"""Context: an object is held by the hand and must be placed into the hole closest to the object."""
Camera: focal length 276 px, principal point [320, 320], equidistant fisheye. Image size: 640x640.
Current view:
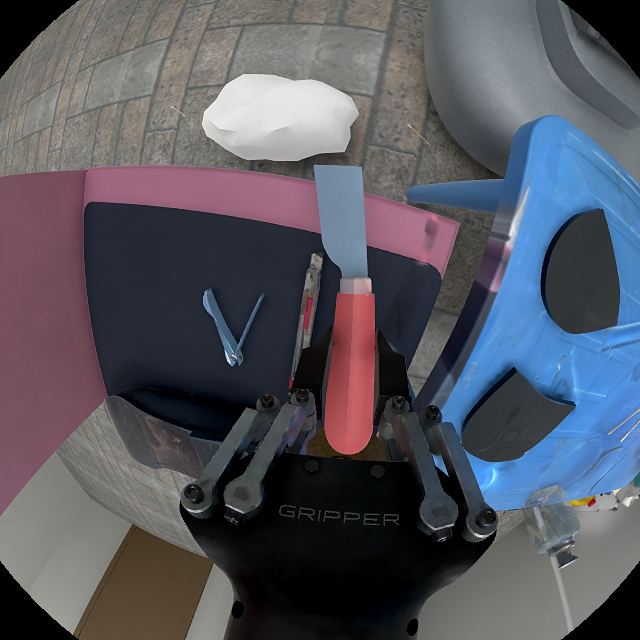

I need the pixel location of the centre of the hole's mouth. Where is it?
[346, 460]

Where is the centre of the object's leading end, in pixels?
[347, 449]

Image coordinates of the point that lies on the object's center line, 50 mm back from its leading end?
[350, 383]

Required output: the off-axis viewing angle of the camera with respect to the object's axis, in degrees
52°

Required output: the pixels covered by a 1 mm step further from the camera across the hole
1.1

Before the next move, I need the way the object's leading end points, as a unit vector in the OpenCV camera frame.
[0.01, 0.98, 0.20]

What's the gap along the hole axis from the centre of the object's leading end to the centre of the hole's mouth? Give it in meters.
0.015 m

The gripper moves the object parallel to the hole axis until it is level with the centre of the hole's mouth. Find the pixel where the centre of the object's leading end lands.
[343, 462]

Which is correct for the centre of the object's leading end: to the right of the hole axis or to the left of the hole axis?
left

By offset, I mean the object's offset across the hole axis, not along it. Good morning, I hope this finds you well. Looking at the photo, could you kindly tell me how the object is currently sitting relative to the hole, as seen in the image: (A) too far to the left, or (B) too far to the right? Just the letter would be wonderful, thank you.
A

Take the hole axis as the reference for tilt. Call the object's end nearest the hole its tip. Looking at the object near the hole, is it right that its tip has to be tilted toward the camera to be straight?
No

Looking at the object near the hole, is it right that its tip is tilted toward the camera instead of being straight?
Yes

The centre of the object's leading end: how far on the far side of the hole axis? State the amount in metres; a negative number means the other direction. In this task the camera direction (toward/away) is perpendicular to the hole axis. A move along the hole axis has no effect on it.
-0.003
